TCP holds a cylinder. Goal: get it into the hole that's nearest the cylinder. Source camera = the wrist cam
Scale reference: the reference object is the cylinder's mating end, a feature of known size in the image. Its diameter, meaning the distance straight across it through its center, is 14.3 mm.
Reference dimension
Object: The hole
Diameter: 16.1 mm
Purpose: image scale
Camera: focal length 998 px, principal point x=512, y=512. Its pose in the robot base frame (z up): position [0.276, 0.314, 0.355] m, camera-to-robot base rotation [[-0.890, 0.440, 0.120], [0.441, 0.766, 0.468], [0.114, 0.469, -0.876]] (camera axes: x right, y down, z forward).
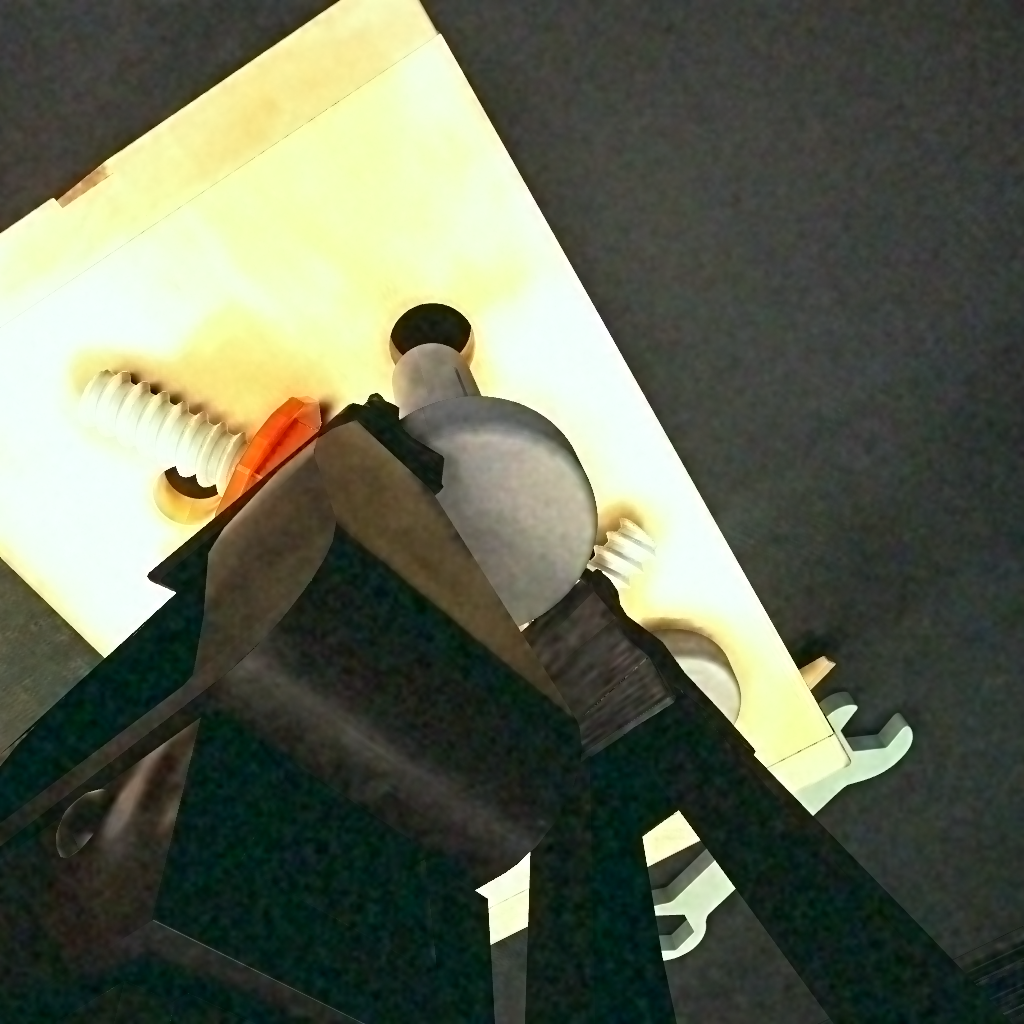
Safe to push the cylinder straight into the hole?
Not yet. Tilt the cylinder's rear end 4° left and 2° toward the camera, pivoting on its leading end. Shift the cylinder 1 mm right and 2 mm toward the camera. Then push it straight in.
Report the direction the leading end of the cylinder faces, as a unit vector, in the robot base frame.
[0.05, -0.06, -1.00]
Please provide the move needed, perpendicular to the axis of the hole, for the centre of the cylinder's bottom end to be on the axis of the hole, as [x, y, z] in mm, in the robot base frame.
[-1.7, -1.3, 0.0]
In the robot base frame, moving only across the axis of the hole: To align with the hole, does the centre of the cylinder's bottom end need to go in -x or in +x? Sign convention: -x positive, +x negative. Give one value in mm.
2
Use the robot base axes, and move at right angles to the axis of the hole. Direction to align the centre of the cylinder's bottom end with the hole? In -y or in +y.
-y
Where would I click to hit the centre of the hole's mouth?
x=432, y=345
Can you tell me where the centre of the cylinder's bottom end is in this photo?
x=431, y=380
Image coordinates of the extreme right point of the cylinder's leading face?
x=470, y=374
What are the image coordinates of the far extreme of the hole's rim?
x=438, y=386
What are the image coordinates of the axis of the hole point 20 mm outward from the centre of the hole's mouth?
x=438, y=383
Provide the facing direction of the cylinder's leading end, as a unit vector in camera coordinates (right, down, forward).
[-0.18, -0.49, 0.85]
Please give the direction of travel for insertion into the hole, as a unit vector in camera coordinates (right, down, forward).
[-0.11, -0.47, 0.88]
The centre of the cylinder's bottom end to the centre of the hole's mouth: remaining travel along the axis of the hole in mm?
13 mm
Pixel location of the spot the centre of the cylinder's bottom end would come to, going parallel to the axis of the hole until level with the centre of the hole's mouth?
x=428, y=355
